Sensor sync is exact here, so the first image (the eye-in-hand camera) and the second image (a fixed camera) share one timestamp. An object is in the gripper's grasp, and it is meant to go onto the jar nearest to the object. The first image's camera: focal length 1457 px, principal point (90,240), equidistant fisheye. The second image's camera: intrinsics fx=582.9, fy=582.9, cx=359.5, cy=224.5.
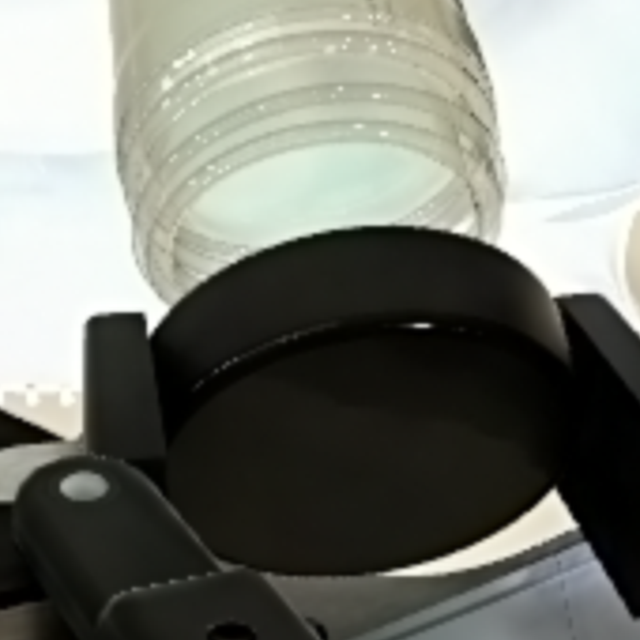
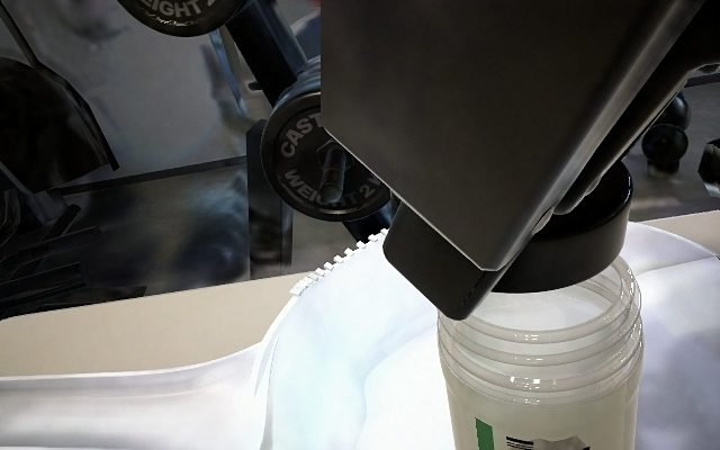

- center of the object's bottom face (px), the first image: (351,374)
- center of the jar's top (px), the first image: (328,252)
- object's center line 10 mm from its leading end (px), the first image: (363,445)
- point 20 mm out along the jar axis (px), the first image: (353,397)
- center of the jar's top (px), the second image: (532,274)
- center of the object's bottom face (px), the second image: (503,222)
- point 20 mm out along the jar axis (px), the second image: (530,198)
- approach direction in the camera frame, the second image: [0.17, 0.85, 0.49]
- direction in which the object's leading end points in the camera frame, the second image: [0.09, 0.84, 0.54]
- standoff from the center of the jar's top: 13.4 mm
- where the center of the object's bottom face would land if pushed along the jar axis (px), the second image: (506,271)
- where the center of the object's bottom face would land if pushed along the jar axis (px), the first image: (334,281)

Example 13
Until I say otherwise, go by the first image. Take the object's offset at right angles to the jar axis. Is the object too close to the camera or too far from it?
Too far

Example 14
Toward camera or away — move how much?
6.1 mm toward the camera.

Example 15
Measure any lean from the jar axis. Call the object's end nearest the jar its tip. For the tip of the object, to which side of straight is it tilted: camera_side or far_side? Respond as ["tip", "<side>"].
["tip", "far_side"]

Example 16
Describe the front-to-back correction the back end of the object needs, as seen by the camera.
Leaning away from the camera
